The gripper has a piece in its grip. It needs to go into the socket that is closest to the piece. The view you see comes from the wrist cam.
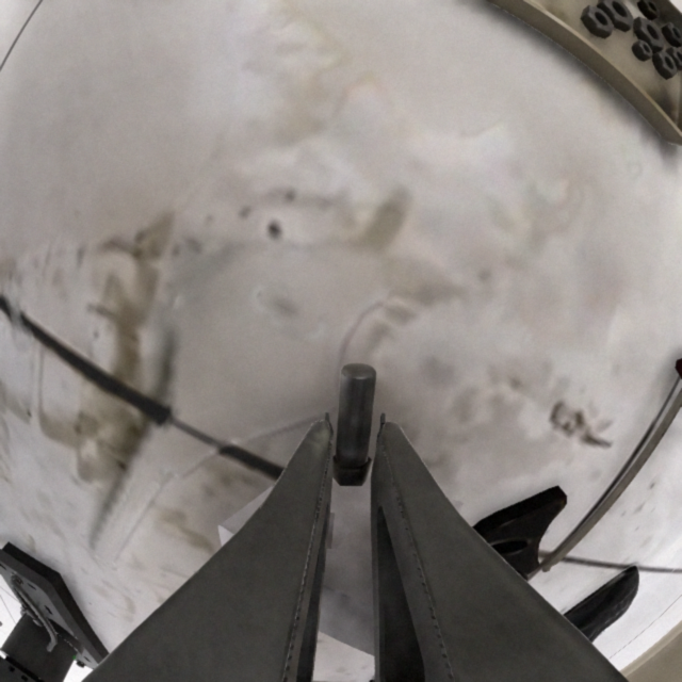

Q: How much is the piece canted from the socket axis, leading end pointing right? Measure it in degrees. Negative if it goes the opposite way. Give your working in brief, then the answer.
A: Leading end at (349, 476)
30 mm back along its center line: (358, 374)
If it were straight, that would be at (360, 371)
The difference has a component of 2.6 px left
At about 4.35 px/mm, that's 2.6 / 4.35 = 0.6 mm
Its rear end leans asin(0.6 / 30) = 1° that way, so its leading end points right
Final answer: +1
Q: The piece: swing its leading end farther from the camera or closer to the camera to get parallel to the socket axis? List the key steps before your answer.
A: If it were straight, the piece would be seen about 53° from end-on
It's seen about 49° from end-on
Its rear end leans 53 - 49 = 4° closer to the camera, so its leading end points farther from the camera
Final answer: closer
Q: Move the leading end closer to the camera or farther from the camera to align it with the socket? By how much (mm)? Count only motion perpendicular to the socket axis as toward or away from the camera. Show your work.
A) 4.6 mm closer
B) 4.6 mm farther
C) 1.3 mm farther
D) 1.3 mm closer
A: Leading end at (349, 476), socket at (319, 529)
Gap along the axis ≈ 16.8 mm
Pushed straight in, it lands at (344, 520)
Its miss has a component of 10.9 px farther from the camera
Scale that way ≈ 2.35 px/mm
Offset = 10.9 / 2.35 = 4.6 mm
Final answer: A
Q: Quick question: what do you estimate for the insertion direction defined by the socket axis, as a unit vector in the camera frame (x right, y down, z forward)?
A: [-0.07, 0.96, 0.25]
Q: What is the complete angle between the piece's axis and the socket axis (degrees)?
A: 4°
